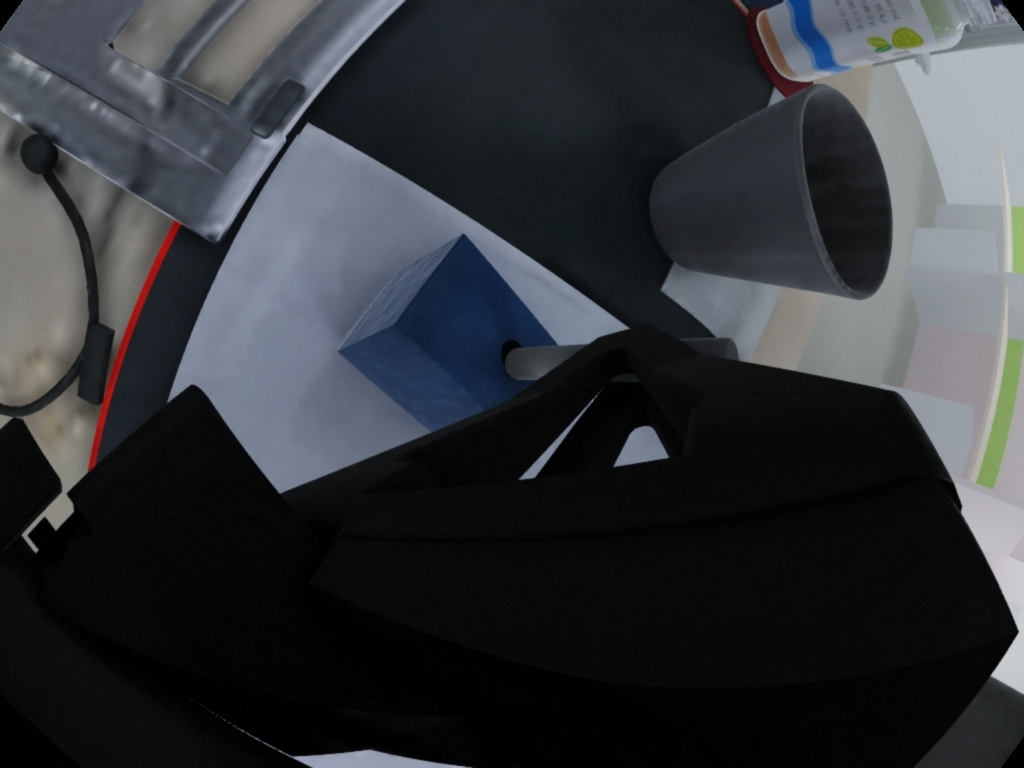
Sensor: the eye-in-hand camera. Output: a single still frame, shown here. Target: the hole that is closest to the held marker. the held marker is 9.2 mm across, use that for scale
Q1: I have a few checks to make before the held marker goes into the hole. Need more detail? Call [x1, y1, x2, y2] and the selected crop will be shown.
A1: [470, 320, 570, 420]
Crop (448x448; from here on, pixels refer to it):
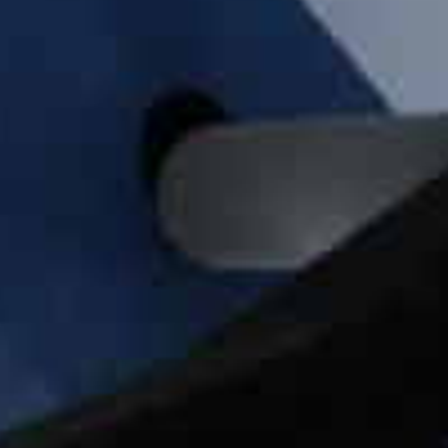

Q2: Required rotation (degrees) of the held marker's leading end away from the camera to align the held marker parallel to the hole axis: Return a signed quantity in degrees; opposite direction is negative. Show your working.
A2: If it were straight, the held marker would be seen about 47° from end-on
It's seen about 41° from end-on
Its rear end leans 47 - 41 = 6° closer to the camera, so its leading end points farther from the camera
Answer: -6

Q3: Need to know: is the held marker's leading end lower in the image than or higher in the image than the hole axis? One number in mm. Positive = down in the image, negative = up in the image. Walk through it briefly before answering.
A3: Leading end at (205, 196), hole at (195, 162)
Gap along the axis ≈ 0.8 mm
Pushed straight in, it lands at (196, 198)
Its miss has a component of 34.8 px down in the image
Scale that way ≈ 15.13 px/mm
Offset = 34.8 / 15.13 = 2.3 mm
Answer: 2.3

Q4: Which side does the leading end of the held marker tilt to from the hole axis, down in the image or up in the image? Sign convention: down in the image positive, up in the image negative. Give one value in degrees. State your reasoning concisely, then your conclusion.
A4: Leading end at (205, 196)
10 mm back along its center line: (311, 193)
If it were straight, that would be at (320, 172)
The difference has a component of 19.0 px down in the image
At about 16.12 px/mm, that's 19.0 / 16.12 = 1.2 mm
Its rear end leans asin(1.2 / 10) = 7° that way, so its leading end points up in the image
Answer: -7

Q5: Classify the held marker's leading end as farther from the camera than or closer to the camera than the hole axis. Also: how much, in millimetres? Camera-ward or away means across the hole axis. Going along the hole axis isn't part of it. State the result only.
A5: Closer, 0.6 mm

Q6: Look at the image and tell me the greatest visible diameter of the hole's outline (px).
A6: 151 px

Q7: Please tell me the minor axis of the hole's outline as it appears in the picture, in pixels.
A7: 102 px

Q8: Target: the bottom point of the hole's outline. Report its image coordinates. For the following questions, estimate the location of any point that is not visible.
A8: (211, 238)

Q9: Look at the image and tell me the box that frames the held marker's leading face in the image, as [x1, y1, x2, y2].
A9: [152, 127, 256, 264]

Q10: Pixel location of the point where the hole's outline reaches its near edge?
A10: (142, 174)

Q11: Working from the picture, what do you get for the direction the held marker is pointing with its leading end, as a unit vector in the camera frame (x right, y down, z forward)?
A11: [-0.65, -0.02, 0.76]

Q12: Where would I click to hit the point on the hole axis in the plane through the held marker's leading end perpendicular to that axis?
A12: (203, 160)
